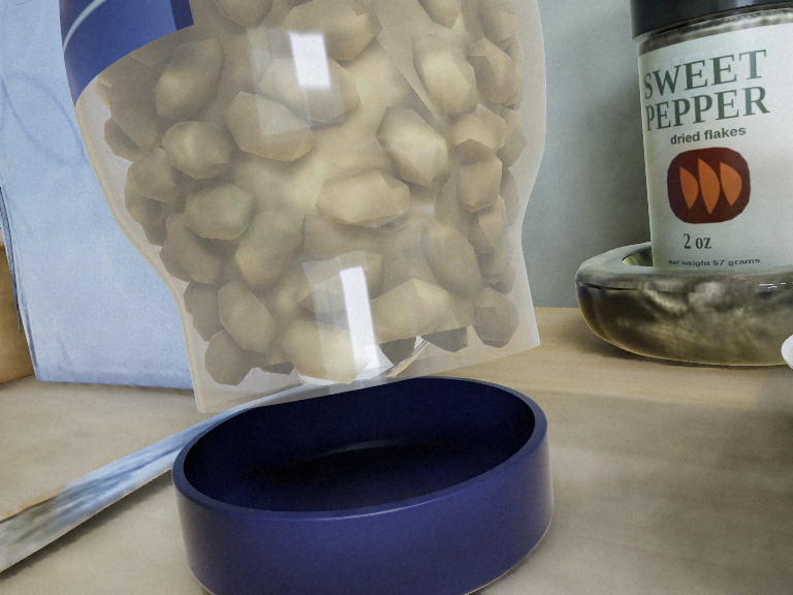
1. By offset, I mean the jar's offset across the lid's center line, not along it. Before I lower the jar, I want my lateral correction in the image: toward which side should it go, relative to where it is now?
The left.

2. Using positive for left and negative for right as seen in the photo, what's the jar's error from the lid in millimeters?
-3.1 mm

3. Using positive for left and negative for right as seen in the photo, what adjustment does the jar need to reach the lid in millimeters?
+3.1 mm

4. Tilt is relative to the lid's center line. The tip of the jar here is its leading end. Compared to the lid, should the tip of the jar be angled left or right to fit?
Left.

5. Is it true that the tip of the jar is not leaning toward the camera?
No

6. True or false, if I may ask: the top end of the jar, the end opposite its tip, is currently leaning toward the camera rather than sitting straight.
False

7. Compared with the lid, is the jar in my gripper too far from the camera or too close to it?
It's too far from the camera.

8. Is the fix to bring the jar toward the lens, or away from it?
Toward the lens, 1.3 mm.
